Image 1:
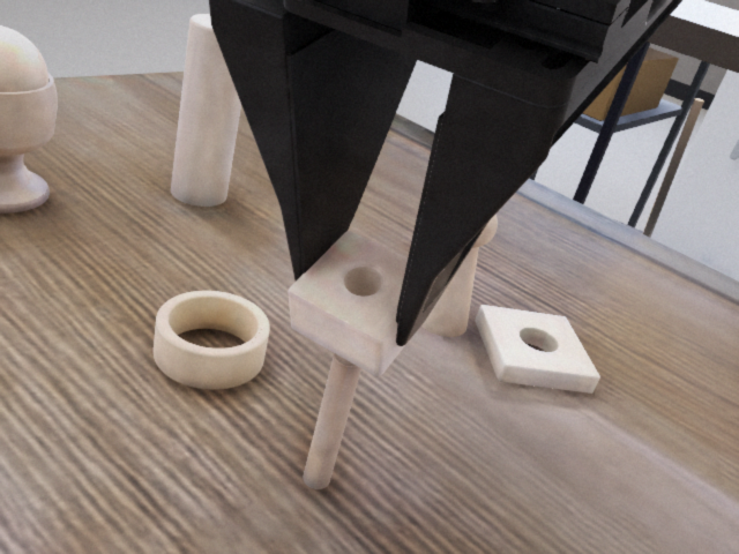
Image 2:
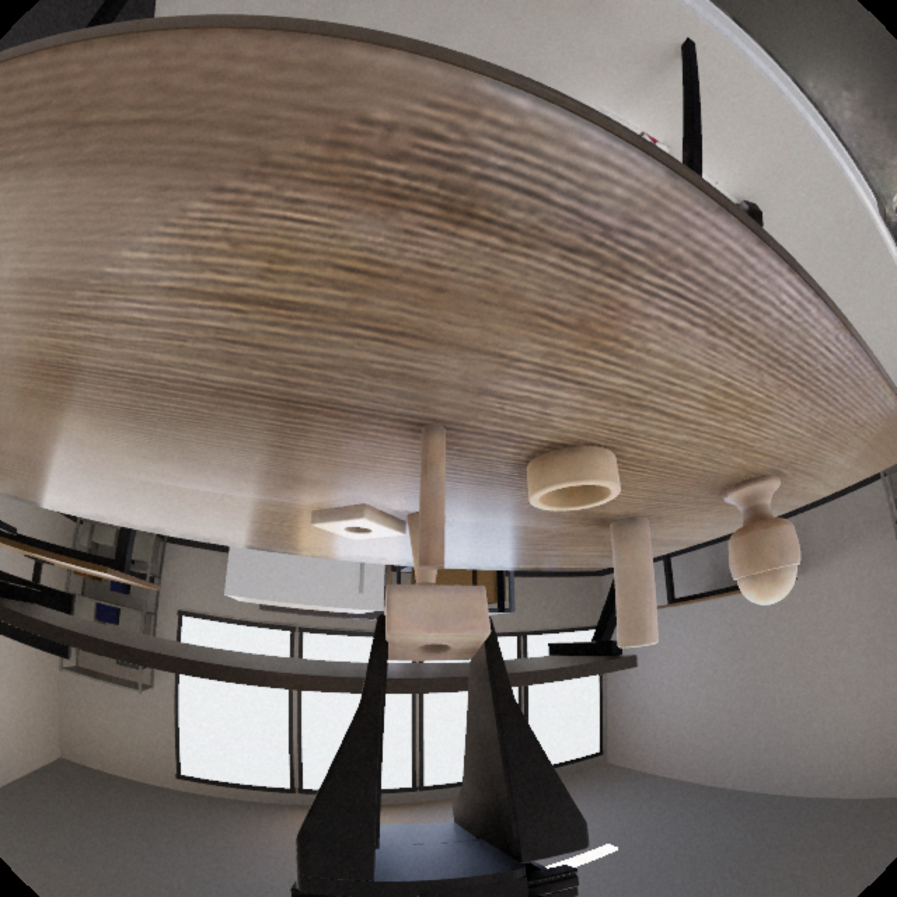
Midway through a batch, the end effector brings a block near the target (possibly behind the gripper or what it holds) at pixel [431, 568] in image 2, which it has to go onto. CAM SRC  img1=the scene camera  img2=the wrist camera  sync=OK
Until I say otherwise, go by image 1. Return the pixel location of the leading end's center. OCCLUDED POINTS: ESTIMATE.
(361, 318)
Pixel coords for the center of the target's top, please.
(349, 356)
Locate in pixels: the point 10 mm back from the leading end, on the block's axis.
(362, 295)
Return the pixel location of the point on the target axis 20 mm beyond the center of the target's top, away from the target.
(364, 298)
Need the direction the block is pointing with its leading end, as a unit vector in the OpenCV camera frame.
[-0.02, 0.67, 0.74]
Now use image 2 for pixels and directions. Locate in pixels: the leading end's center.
(431, 603)
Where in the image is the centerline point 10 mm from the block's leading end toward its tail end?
(433, 632)
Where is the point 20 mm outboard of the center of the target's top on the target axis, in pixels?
(430, 629)
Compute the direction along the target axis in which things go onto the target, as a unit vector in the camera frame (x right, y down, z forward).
[0.00, -0.91, 0.42]
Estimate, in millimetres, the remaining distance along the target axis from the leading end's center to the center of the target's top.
11 mm
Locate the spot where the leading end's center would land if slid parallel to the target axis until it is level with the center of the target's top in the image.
(431, 569)
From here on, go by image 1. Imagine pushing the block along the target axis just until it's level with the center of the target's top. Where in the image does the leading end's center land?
(353, 350)
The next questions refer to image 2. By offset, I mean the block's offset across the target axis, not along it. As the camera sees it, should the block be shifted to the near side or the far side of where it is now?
the near side
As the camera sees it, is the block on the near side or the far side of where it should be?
the far side
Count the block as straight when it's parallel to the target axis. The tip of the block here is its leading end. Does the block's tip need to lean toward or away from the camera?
It needs to lean toward the camera.
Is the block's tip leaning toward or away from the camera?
It's leaning away from the camera.
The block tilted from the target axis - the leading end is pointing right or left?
Left
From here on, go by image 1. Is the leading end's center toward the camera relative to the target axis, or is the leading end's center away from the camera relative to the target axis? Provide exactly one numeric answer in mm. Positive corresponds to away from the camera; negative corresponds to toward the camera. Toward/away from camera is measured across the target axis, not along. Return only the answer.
3
